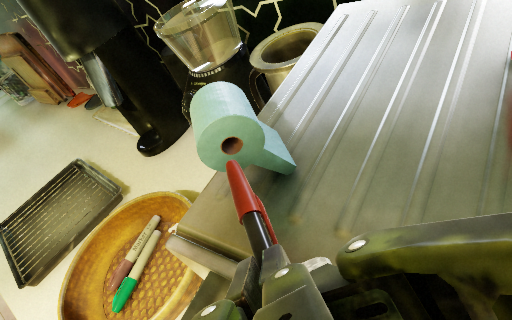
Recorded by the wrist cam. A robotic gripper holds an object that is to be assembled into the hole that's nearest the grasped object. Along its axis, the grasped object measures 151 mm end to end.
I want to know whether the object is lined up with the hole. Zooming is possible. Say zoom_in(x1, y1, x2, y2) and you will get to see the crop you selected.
zoom_in(190, 120, 300, 230)
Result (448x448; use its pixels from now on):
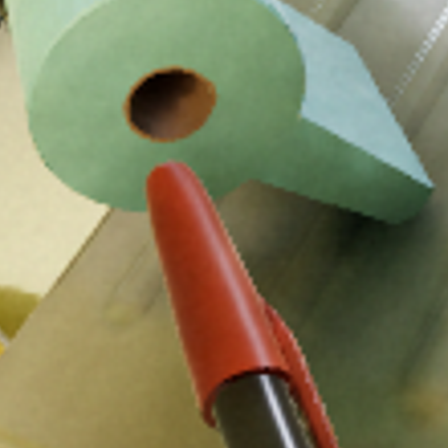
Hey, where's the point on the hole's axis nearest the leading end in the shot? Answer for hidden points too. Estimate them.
(190, 161)
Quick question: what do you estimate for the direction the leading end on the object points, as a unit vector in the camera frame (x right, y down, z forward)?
[-0.29, -0.65, 0.70]
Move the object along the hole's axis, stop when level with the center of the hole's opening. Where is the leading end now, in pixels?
(150, 121)
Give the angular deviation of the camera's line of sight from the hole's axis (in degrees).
37
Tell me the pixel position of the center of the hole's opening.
(170, 104)
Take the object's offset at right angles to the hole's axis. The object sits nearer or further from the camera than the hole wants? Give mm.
Further, 1.7 mm.
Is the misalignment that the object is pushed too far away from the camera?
Yes
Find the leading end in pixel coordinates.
(168, 178)
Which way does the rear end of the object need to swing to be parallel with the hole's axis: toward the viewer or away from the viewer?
Toward
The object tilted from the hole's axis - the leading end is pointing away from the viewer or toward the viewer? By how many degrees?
4 deg toward
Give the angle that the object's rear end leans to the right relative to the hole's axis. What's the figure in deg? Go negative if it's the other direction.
2
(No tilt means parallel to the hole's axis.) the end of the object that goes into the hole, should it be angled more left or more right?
right
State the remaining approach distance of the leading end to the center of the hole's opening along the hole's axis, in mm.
12.8 mm
